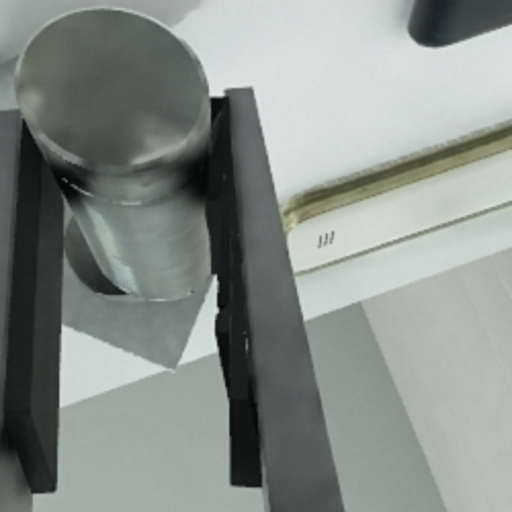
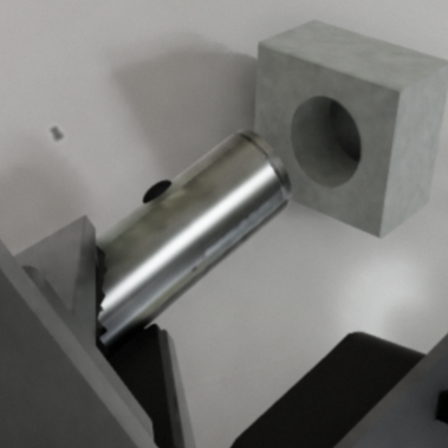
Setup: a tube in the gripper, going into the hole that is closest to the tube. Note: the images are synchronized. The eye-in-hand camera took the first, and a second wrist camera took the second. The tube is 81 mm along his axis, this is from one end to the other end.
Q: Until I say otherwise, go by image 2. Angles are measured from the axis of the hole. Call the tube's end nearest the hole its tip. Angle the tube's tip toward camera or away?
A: away
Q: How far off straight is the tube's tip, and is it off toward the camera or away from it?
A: 21°, toward the camera
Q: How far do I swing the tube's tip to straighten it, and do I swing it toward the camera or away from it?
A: 21°, away from the camera
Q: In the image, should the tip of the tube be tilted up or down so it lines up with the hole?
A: down
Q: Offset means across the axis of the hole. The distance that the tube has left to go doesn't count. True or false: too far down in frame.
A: False
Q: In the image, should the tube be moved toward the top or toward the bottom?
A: Bottom
